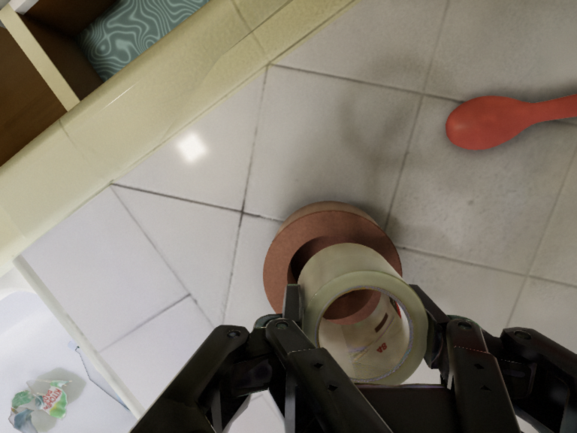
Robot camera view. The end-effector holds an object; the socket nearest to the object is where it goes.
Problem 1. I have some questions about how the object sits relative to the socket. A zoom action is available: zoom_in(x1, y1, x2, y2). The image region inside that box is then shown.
zoom_in(220, 160, 440, 380)
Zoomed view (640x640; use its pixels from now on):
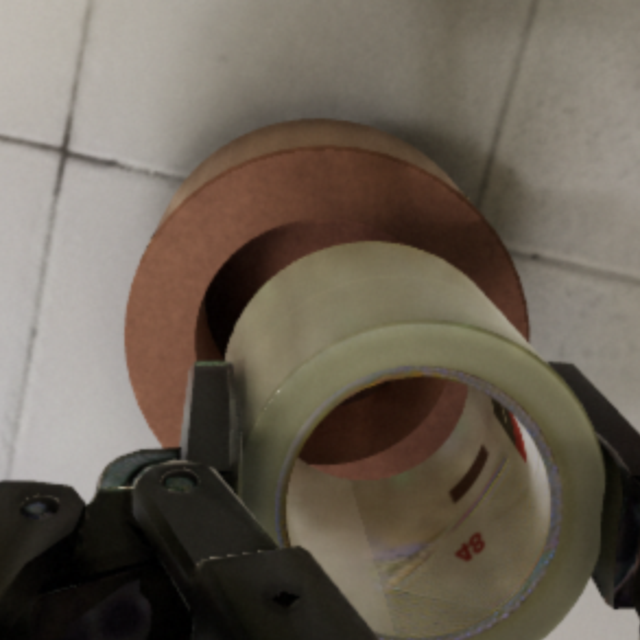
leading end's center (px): [366, 383]
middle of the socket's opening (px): [323, 345]
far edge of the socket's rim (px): [344, 464]
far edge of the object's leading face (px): [390, 518]
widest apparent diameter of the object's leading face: 290 px
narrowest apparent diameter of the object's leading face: 275 px
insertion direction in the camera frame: [0.08, -0.19, 0.98]
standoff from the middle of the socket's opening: 24.2 mm
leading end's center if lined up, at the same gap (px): [329, 391]
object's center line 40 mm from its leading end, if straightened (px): [391, 492]
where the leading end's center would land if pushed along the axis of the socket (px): [356, 337]
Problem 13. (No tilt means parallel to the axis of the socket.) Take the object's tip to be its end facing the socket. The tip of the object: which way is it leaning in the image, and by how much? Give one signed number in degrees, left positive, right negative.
4°
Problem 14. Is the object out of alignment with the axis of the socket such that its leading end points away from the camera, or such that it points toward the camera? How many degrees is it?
away, 2°
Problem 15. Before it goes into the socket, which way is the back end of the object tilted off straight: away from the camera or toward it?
The back end is tilted 2° toward the camera.
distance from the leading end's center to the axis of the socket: 7.5 mm
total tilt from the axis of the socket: 4°
